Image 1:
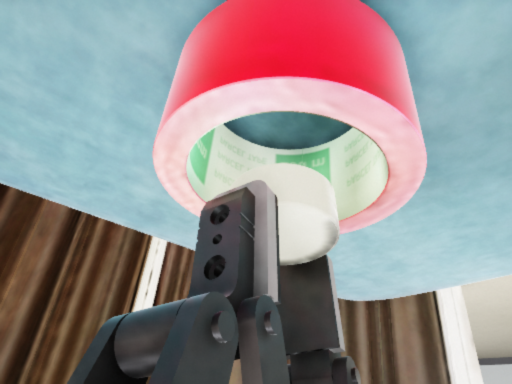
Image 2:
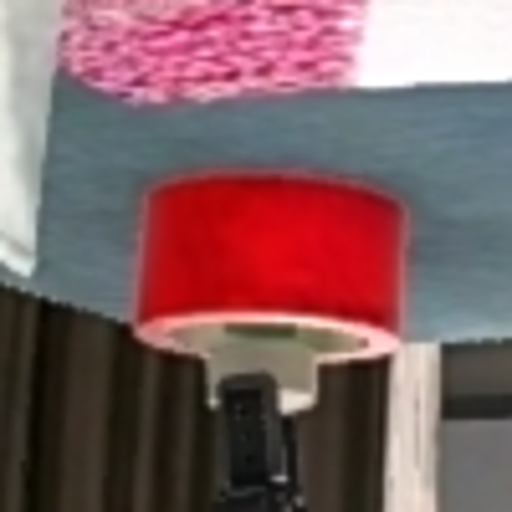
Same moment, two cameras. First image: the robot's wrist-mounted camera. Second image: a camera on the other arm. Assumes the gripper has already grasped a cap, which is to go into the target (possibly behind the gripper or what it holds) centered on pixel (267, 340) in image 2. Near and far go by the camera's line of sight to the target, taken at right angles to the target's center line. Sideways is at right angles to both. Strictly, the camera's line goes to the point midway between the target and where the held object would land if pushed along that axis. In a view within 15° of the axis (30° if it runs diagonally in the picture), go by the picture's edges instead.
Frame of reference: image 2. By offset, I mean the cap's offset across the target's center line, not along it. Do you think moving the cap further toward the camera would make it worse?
No
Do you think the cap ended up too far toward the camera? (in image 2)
No
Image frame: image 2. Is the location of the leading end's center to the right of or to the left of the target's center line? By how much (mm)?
2.2 mm left
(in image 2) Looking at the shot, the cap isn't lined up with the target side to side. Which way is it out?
Left
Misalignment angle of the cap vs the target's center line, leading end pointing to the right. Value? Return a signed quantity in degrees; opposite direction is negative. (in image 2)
-5
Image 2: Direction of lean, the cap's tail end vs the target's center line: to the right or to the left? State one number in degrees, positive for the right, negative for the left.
+5
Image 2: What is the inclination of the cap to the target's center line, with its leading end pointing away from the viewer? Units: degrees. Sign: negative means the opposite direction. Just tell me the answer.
+5
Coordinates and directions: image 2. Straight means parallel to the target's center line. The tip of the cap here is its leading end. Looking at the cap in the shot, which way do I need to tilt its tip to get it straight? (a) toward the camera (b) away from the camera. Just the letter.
a
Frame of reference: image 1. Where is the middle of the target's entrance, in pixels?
(284, 183)
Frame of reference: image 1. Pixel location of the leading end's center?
(280, 198)
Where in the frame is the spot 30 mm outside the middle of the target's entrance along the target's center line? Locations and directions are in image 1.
(281, 257)
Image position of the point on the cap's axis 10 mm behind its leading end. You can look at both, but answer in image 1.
(281, 220)
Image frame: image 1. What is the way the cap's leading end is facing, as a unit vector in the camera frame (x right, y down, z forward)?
[0.03, -0.78, 0.63]
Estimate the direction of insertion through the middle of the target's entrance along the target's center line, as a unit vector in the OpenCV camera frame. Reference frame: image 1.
[0.08, -0.84, 0.53]
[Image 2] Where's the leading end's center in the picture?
(261, 354)
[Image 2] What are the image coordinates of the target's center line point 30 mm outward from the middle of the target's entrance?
(264, 424)
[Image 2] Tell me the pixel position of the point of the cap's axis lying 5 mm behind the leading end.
(261, 367)
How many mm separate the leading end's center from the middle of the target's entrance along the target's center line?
4.7 mm
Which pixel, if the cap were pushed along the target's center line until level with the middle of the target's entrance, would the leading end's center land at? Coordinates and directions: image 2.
(261, 340)
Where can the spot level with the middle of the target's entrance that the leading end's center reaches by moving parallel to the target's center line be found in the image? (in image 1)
(281, 188)
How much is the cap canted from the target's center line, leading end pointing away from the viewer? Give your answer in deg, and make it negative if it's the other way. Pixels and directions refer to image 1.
+7
